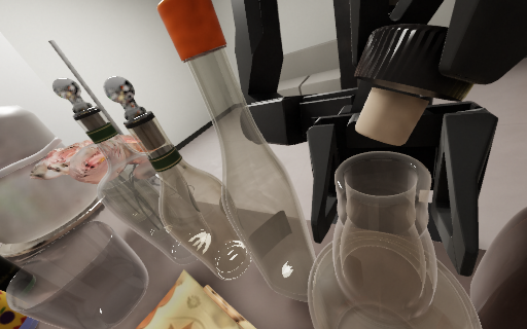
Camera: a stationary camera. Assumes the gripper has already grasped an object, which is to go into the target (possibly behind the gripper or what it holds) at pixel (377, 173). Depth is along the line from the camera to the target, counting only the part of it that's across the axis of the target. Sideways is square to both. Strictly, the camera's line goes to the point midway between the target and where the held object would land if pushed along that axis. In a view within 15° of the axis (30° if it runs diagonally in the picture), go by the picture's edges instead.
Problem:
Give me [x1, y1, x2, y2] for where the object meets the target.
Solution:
[240, 0, 480, 240]
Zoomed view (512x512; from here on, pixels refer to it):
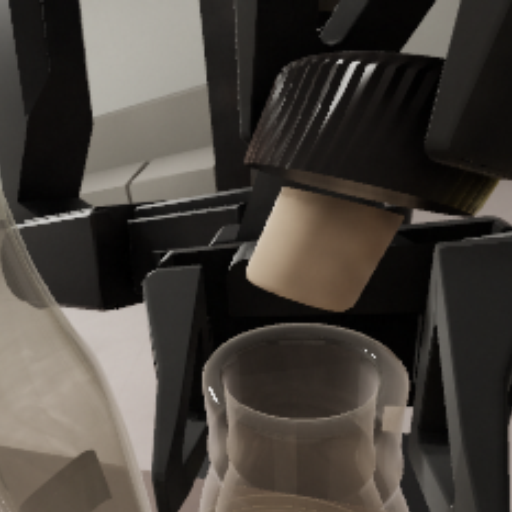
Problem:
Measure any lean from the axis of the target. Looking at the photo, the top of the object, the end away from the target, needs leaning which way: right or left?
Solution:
left
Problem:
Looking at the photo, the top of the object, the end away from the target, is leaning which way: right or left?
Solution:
right
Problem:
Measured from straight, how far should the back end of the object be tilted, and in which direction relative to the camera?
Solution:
20°, toward the camera
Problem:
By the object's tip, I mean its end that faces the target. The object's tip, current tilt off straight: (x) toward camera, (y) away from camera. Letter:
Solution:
x
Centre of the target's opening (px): (294,370)
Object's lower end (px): (294,292)
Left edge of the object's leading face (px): (243,276)
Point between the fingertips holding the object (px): (356,159)
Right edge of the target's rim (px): (379,371)
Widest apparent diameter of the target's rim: 158 px
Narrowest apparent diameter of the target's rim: 85 px
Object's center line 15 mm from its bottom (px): (346,190)
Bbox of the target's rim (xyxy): [221, 332, 379, 417]
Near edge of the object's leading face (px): (303,304)
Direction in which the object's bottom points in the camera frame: [-0.23, 0.88, 0.42]
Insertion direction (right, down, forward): [0.30, 0.81, 0.51]
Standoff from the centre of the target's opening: 14.9 mm
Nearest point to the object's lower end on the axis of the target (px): (293,293)
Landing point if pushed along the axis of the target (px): (295,369)
